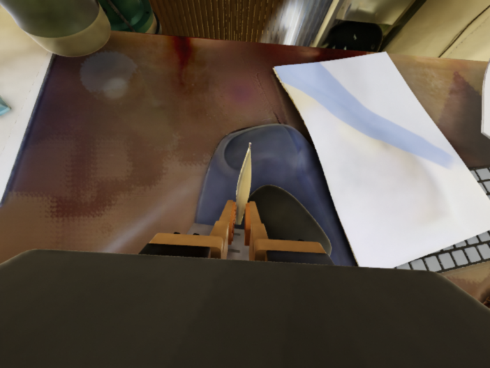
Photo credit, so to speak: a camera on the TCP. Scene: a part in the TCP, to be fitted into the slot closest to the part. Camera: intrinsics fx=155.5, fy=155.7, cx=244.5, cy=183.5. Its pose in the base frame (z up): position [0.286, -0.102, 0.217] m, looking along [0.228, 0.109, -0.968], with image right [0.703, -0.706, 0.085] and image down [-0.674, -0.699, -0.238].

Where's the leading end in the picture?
[238, 223]
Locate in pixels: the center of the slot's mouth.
[235, 234]
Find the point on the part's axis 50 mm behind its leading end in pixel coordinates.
[246, 170]
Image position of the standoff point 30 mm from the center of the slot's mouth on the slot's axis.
[240, 201]
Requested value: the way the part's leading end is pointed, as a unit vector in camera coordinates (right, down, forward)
[-0.13, 0.86, 0.49]
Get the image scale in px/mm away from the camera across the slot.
0.6
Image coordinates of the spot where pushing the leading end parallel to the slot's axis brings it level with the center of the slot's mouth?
[236, 234]
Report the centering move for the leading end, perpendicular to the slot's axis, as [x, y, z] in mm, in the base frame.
[-0.6, 0.7, 0.1]
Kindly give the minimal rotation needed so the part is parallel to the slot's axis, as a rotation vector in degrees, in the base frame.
[-10, 13, -1]
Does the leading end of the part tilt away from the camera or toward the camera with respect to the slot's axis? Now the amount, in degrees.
away, 16.5°
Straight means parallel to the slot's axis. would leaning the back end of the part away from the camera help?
yes
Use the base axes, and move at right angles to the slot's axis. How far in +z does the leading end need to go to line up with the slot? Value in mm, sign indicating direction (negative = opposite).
+0.1
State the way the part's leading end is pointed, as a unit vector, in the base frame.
[-0.56, -0.46, -0.69]
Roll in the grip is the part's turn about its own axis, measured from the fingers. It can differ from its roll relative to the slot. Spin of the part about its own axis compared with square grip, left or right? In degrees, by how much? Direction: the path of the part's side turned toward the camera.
Can't tell exactly from this view: somewhere between 15.0° left and 35.0° right. I'd look again from closer, or from another side.
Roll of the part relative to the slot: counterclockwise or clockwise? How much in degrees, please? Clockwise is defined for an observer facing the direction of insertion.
Unclear from this view: somewhere between 7.0° clockwise and 43.0° counterclockwise. A closer look or another angle would help.
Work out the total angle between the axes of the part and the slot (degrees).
16.5°
